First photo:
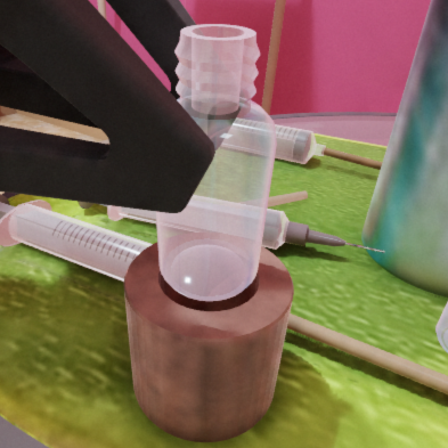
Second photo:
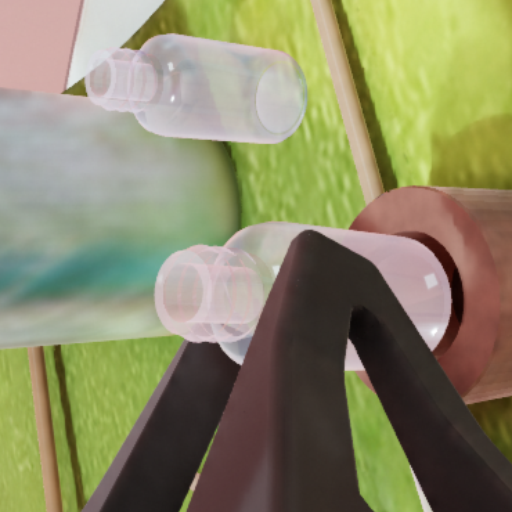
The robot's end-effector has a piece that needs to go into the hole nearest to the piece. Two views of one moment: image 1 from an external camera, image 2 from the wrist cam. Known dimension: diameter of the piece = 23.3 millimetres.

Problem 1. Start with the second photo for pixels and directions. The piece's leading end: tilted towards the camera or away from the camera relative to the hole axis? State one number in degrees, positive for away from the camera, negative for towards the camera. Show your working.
Leading end at (402,302)
50 mm back along its center line: (193,293)
If it were straight, that would be at (174,319)
The difference has a component of 18.5 px towards the camera
At about 4.28 px/mm, that's 18.5 / 4.28 = 4.3 mm
Its back end leans asin(4.3 / 50) = 5° that way, so its leading end points away from the camera
=> 5
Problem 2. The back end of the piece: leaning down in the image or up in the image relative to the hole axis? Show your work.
Leading end at (402,302)
50 mm back along its center line: (193,293)
If it were straight, that would be at (174,319)
The difference has a component of 25.3 px up in the image
At about 7.0 px/mm, that's 25.3 / 7.0 = 3.6 mm
Its back end leans asin(3.6 / 50) = 4° that way, so its leading end points down in the image
=> up
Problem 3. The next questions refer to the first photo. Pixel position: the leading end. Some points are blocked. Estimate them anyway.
(208,268)
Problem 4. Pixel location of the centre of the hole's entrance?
(208,275)
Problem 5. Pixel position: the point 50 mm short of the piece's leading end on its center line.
(217,44)
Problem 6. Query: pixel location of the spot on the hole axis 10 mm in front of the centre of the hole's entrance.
(210,241)
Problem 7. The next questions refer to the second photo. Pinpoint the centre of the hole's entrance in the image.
(410,298)
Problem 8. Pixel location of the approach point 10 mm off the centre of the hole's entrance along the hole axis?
(372,301)
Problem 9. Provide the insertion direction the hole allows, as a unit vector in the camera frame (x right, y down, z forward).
[0.68, 0.00, 0.74]
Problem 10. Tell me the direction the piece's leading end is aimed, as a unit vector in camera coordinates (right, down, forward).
[0.61, 0.08, 0.79]
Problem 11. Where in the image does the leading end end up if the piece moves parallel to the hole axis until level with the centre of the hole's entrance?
(408,302)
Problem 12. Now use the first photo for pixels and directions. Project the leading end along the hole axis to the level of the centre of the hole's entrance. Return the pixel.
(208,273)
